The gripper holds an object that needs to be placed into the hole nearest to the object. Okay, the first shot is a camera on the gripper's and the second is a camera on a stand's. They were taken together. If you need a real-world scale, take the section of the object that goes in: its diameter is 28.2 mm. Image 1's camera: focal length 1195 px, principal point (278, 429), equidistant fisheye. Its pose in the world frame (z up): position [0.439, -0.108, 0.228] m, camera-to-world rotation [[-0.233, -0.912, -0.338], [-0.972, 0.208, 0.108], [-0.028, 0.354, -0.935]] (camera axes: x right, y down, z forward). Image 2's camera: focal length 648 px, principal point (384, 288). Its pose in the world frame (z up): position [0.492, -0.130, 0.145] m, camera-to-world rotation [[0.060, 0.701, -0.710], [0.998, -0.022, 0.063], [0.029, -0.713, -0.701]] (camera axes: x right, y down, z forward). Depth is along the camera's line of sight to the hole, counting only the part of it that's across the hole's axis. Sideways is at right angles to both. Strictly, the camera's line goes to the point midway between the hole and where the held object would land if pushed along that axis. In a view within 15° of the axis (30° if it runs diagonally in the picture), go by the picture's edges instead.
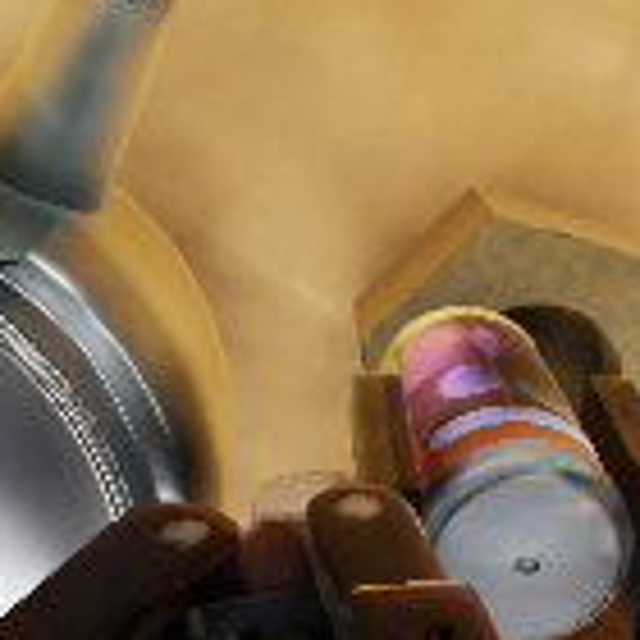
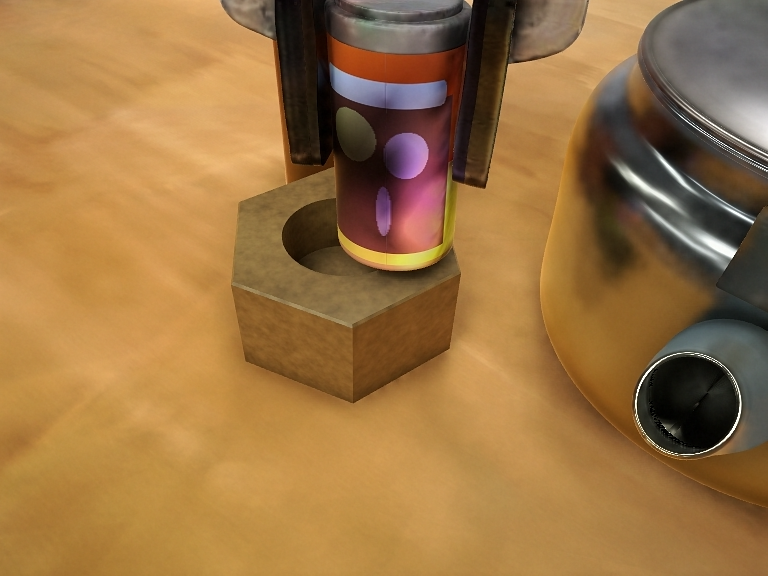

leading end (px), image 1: (460, 381)
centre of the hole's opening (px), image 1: (535, 390)
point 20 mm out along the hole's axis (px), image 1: (558, 433)
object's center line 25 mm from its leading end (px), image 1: (480, 451)
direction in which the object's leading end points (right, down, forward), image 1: [0.02, -0.44, 0.90]
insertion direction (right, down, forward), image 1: [0.03, -0.35, 0.93]
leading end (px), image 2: (395, 240)
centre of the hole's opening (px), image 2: (344, 234)
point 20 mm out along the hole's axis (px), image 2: (342, 166)
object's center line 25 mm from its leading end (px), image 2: (400, 145)
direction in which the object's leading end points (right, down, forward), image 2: [-0.04, 0.78, 0.63]
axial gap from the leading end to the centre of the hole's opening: 2.1 mm
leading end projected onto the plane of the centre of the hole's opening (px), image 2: (394, 246)
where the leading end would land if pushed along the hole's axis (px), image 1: (458, 377)
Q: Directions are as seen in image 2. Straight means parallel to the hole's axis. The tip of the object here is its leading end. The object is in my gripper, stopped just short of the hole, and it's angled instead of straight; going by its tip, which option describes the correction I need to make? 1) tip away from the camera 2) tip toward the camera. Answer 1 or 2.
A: 1
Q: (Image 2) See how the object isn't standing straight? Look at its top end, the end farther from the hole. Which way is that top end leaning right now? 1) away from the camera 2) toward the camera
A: 1
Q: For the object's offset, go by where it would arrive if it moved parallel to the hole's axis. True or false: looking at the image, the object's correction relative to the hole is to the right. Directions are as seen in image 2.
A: False
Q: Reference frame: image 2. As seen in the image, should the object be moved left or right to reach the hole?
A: Left
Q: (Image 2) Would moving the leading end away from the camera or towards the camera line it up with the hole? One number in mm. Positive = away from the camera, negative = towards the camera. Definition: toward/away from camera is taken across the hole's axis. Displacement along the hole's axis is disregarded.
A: 4.4
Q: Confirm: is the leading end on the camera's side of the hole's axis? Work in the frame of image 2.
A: yes
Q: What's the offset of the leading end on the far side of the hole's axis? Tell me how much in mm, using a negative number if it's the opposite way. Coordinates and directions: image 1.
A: -7.7
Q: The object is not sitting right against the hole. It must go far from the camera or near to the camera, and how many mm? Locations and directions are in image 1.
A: Far from the camera, by 7.7 mm.
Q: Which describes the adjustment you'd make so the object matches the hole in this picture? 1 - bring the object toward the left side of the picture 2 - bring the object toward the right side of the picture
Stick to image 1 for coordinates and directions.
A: 2
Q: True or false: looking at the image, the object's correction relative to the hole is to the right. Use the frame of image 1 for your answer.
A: True
